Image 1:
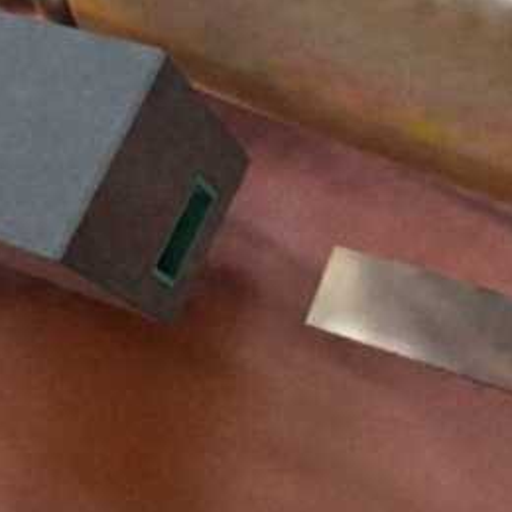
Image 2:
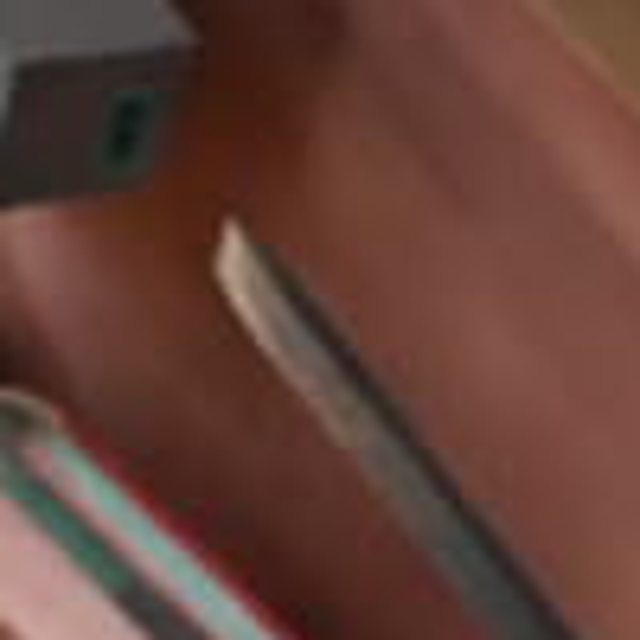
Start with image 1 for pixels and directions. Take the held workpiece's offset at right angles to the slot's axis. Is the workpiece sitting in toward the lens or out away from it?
out

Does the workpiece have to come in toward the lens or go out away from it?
in

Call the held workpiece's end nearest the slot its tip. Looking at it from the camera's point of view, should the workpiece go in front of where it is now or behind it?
front

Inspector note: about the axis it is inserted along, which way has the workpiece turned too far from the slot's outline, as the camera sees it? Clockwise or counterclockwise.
counterclockwise

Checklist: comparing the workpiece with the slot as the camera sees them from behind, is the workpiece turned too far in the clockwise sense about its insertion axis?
No

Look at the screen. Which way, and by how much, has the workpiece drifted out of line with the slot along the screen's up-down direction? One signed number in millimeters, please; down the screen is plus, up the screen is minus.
+1 mm

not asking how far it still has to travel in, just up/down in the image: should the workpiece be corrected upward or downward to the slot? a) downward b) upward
b

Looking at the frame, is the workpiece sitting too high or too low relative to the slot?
Too low
